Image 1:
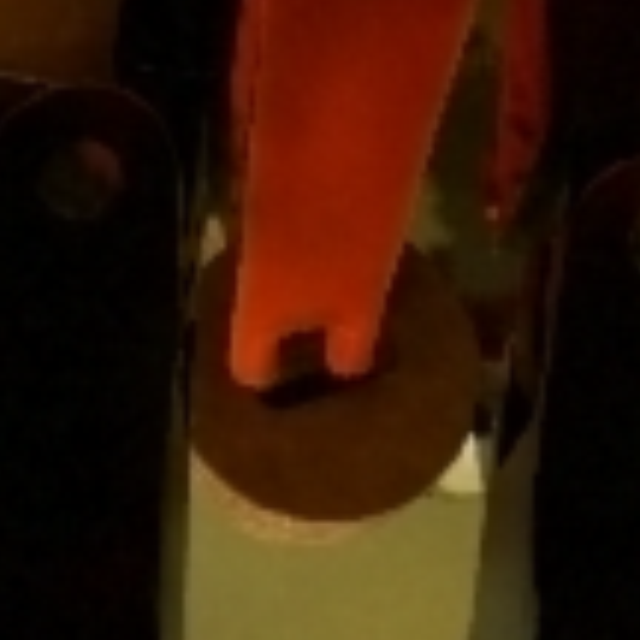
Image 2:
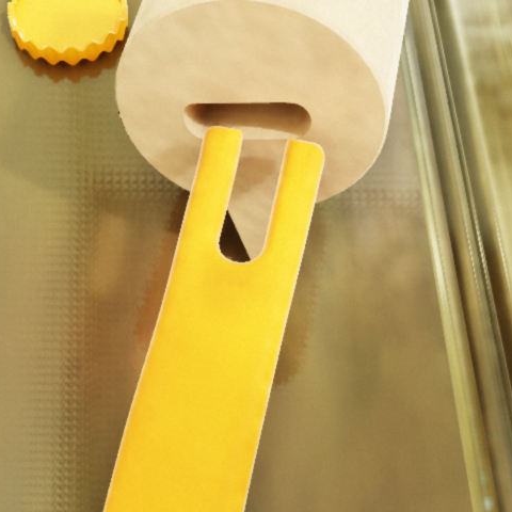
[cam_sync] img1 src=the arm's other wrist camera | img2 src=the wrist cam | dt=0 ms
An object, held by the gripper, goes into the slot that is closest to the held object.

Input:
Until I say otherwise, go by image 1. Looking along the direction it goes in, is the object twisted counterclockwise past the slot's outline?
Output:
No.
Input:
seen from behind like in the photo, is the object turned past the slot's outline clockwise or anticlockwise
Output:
clockwise
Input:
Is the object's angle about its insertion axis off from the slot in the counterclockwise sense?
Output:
No.
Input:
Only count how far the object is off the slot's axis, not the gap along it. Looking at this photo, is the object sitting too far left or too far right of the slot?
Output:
It's sitting too far left.
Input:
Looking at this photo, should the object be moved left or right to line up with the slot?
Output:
It should be moved right.
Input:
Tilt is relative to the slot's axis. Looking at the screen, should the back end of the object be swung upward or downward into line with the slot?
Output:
downward
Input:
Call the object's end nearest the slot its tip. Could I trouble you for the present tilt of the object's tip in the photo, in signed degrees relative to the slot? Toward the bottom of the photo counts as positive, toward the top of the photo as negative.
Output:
+7°
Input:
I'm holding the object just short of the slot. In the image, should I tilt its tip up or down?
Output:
Up
